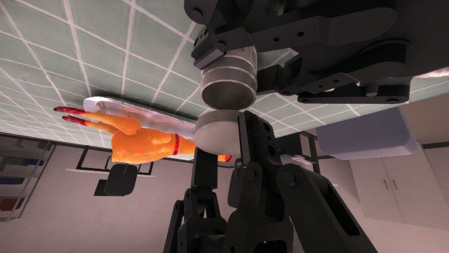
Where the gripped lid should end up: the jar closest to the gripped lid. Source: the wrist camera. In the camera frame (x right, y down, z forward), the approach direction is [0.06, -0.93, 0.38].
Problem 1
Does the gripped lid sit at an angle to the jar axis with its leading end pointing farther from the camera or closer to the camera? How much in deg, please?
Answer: Farther, 14.4°

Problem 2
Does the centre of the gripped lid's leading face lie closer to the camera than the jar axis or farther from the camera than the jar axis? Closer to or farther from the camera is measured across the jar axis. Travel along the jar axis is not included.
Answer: Farther

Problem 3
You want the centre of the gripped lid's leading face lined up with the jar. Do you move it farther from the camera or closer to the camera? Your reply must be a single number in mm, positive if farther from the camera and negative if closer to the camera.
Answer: -16

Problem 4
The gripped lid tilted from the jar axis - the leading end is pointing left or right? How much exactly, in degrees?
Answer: Left, 2.7°

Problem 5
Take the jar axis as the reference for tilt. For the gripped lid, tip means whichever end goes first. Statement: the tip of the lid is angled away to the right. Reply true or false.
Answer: false

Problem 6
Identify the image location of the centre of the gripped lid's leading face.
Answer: (225, 130)

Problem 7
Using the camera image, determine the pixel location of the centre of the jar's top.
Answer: (227, 98)

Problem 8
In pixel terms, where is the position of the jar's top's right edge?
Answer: (255, 100)

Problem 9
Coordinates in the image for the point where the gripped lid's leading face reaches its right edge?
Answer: (256, 130)

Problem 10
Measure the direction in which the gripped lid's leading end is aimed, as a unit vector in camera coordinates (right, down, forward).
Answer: [0.01, -0.80, 0.59]

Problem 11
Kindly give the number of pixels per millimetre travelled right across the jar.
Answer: 1.2

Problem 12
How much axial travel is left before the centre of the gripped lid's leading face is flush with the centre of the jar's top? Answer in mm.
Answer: 21 mm

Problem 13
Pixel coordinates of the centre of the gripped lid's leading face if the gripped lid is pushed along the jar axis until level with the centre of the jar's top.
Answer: (227, 108)

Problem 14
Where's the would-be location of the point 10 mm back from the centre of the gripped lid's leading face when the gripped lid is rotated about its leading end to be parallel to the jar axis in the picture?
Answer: (225, 141)

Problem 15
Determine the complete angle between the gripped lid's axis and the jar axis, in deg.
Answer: 14.7°
